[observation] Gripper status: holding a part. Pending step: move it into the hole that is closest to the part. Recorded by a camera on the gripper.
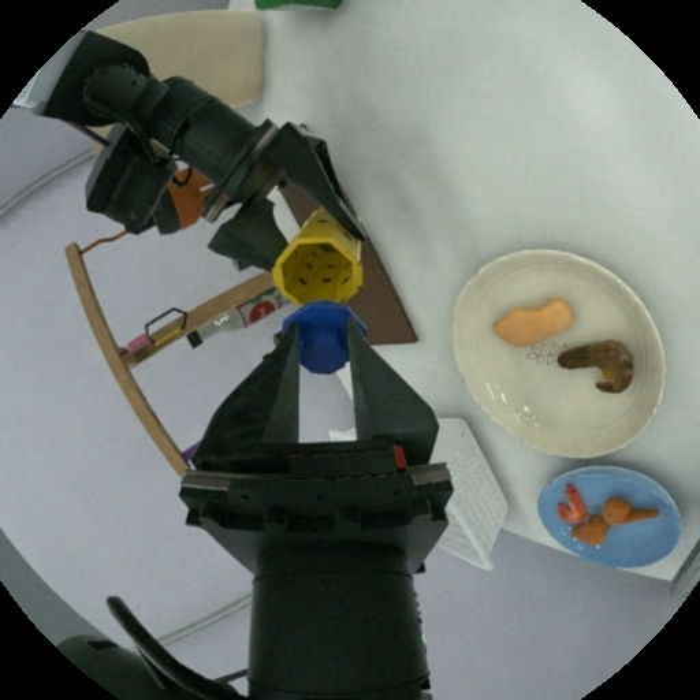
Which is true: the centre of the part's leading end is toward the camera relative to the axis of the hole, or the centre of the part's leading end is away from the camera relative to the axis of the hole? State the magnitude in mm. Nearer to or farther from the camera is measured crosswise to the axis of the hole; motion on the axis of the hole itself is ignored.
away, 25.3 mm
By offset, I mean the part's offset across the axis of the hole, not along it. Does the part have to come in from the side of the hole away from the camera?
Yes
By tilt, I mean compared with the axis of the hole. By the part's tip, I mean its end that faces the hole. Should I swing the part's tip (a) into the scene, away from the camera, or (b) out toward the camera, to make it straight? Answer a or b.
a
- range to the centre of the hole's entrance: 16.4 cm
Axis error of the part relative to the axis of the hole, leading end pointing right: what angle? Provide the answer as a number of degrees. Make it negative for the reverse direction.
-9
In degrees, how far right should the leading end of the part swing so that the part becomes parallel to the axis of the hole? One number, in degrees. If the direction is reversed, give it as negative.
9
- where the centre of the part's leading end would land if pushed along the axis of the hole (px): (324, 317)
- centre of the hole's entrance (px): (317, 276)
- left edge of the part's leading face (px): (292, 318)
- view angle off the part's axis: 40°
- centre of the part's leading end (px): (323, 323)
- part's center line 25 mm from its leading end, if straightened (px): (317, 350)
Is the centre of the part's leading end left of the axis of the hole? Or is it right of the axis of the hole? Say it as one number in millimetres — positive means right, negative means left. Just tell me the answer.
10.5
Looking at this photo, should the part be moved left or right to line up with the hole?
It should be moved left.
